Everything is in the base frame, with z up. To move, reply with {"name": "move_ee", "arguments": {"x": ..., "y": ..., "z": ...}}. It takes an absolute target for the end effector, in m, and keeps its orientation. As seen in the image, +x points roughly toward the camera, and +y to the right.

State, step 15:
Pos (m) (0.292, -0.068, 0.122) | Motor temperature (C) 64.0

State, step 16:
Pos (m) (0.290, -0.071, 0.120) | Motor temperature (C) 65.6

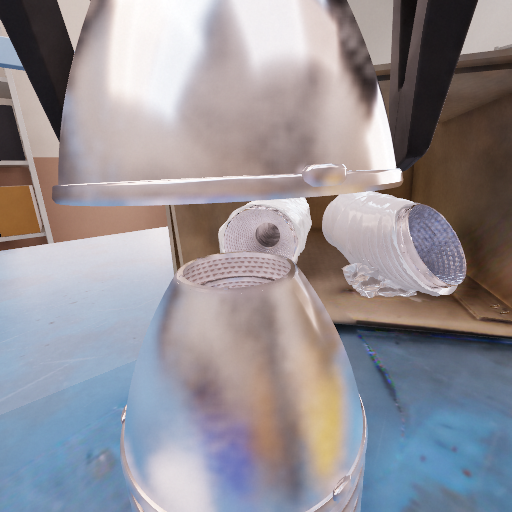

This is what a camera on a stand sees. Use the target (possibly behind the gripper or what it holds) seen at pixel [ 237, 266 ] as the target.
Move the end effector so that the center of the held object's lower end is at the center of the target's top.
{"name": "move_ee", "arguments": {"x": 0.287, "y": -0.072, "z": 0.100}}
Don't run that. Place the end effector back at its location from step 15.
{"name": "move_ee", "arguments": {"x": 0.292, "y": -0.068, "z": 0.122}}
